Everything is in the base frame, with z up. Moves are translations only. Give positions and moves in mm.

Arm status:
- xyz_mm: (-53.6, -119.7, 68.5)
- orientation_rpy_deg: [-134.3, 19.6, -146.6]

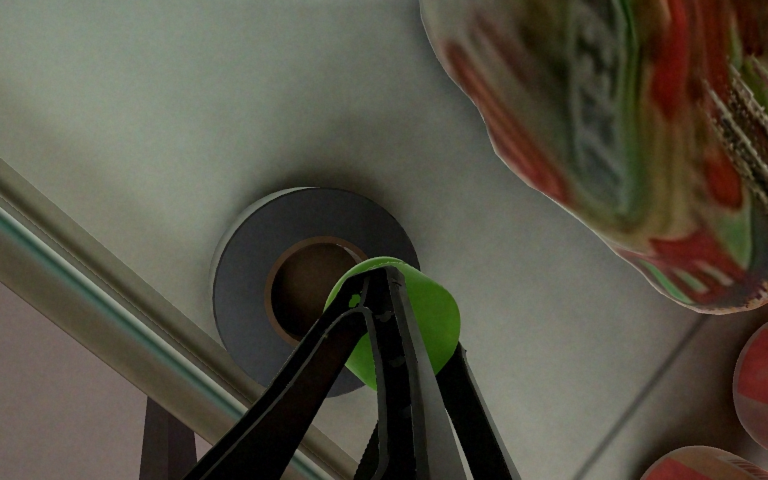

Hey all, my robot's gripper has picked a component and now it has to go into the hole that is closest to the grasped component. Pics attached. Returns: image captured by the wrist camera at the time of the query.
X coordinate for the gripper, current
-53.6 mm
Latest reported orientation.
[-134.3, 19.6, -146.6]
